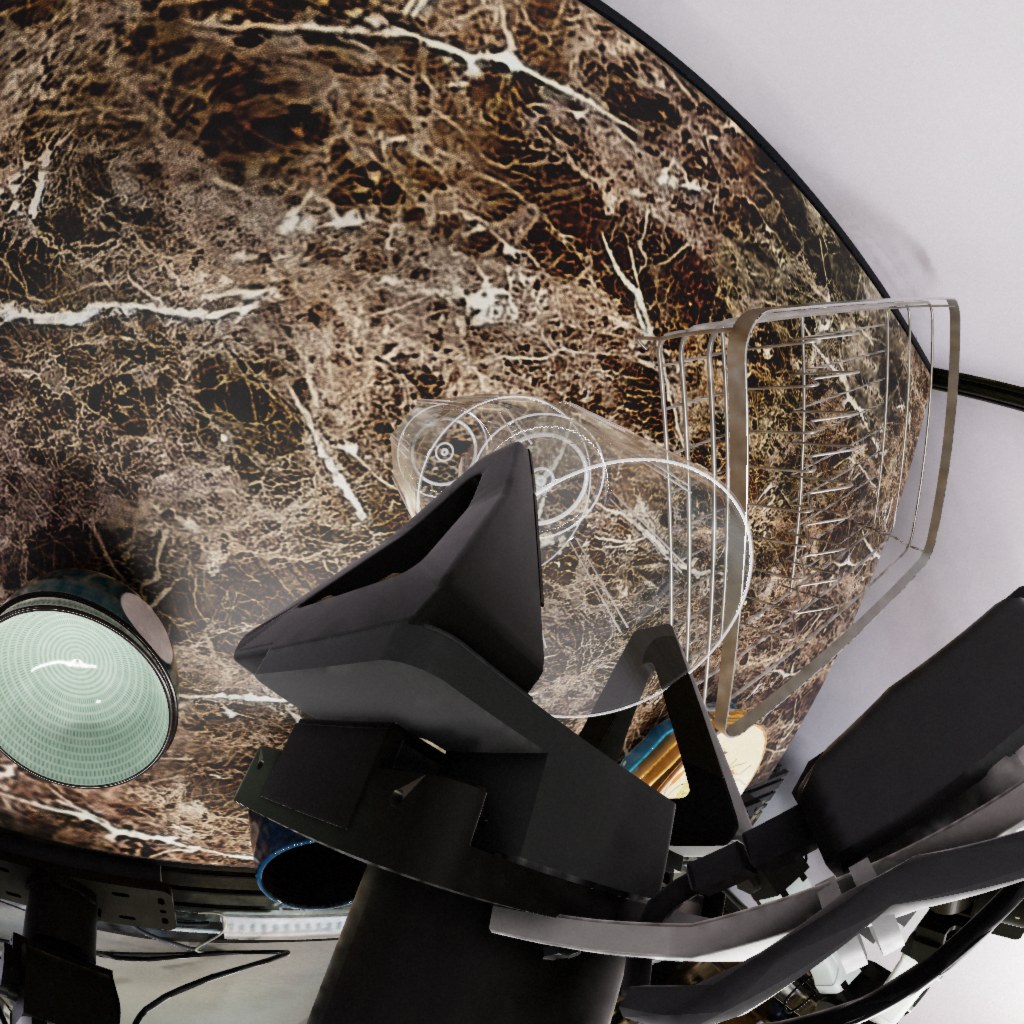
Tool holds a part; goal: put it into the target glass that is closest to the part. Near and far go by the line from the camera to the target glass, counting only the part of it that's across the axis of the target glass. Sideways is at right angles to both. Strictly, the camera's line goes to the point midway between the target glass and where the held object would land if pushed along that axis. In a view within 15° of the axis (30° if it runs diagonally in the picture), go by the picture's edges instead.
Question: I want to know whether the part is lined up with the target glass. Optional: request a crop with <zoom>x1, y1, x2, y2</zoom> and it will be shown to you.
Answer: <zoom>330, 160, 940, 770</zoom>
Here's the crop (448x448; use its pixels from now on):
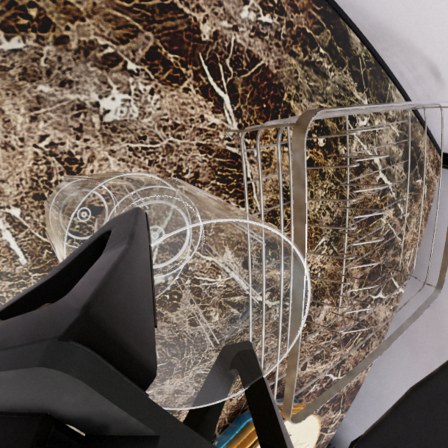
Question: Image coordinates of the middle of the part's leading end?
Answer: (154, 234)
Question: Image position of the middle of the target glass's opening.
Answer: (132, 244)
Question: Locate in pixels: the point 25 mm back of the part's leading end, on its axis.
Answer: (165, 253)
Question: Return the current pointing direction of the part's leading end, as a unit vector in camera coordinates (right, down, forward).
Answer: [-0.18, -0.43, 0.88]
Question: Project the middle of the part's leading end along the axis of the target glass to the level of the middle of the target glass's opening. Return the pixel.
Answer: (142, 228)
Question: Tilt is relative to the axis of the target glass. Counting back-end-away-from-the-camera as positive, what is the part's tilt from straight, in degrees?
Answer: -10 degrees
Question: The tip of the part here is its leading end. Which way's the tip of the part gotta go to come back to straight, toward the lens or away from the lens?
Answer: Toward
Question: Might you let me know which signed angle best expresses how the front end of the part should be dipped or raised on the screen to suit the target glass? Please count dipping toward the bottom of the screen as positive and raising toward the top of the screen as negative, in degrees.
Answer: +14°
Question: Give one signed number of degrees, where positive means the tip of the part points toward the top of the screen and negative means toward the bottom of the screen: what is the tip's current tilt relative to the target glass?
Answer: 14
